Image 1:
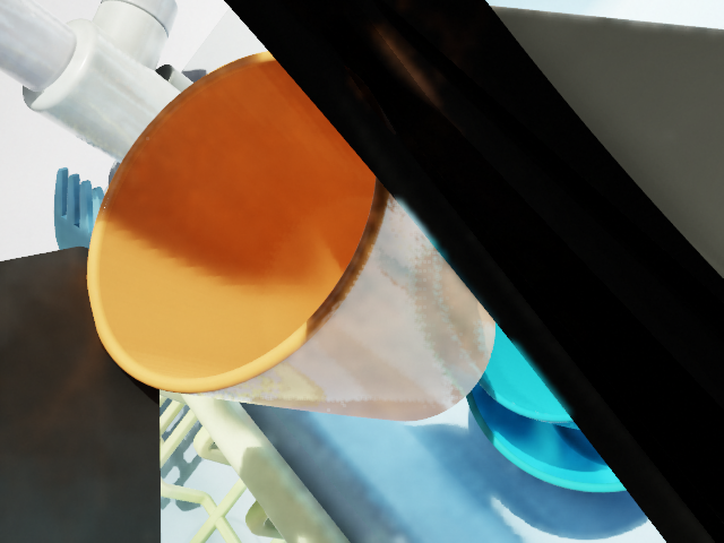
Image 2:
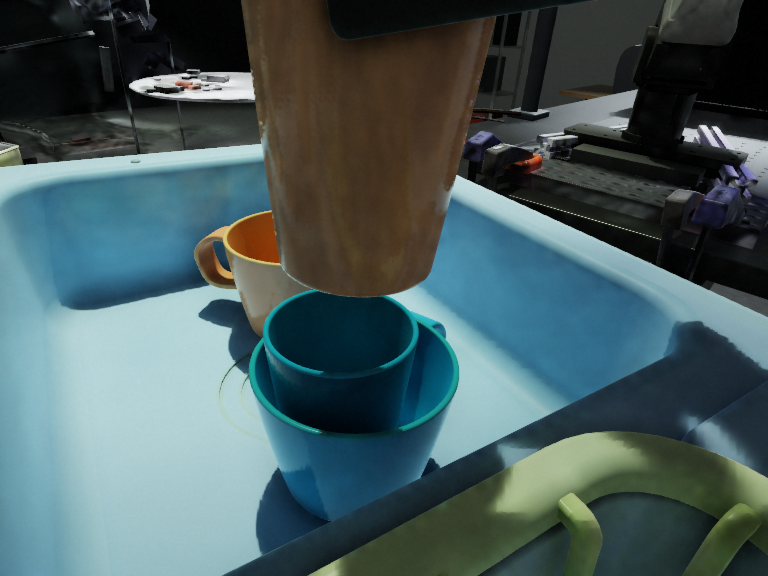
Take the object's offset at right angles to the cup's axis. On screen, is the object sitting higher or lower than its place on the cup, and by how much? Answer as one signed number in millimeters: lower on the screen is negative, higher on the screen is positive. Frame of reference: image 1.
-8.6 mm
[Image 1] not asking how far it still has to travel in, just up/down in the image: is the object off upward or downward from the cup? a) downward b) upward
a
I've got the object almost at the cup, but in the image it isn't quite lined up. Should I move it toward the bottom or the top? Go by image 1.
top
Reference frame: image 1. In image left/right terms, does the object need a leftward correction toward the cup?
No
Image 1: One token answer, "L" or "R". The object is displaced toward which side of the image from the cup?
L
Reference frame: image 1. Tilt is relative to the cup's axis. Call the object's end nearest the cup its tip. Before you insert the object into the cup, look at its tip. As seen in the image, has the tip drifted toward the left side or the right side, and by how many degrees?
The left side, 2 degrees
